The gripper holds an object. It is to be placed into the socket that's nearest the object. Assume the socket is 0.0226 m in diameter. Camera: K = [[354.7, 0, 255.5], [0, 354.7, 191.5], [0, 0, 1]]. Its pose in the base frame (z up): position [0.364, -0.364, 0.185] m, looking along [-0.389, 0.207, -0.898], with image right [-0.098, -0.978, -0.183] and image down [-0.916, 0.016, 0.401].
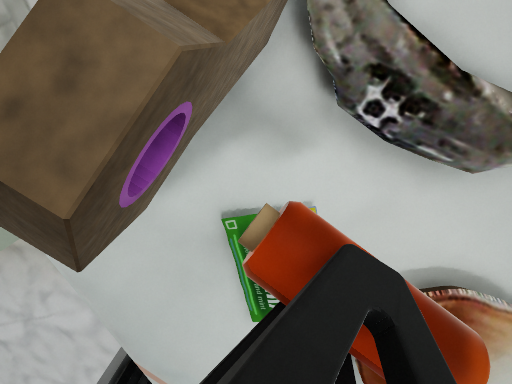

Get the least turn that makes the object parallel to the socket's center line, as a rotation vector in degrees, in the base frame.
[5, -4, 1]
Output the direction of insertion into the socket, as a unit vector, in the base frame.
[0.60, 0.80, 0.00]
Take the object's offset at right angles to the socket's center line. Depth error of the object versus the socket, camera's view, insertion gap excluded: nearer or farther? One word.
nearer
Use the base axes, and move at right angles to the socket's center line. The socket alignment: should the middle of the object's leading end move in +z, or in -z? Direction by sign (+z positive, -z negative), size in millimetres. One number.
-3
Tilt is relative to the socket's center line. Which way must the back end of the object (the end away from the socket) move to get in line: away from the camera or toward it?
Away from the camera
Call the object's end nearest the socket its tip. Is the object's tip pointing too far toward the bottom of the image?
No
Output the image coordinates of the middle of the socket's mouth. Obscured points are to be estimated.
[158, 155]
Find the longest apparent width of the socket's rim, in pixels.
101
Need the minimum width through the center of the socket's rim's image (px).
22
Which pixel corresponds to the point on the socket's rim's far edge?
[166, 160]
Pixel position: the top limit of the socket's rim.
[185, 114]
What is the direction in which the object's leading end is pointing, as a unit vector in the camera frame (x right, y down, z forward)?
[-0.80, -0.60, 0.02]
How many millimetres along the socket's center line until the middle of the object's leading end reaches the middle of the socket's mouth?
26 mm
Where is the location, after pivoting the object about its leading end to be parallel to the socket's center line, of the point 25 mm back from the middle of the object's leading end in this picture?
[342, 279]
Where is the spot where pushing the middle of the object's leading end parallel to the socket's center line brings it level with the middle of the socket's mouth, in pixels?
[152, 159]
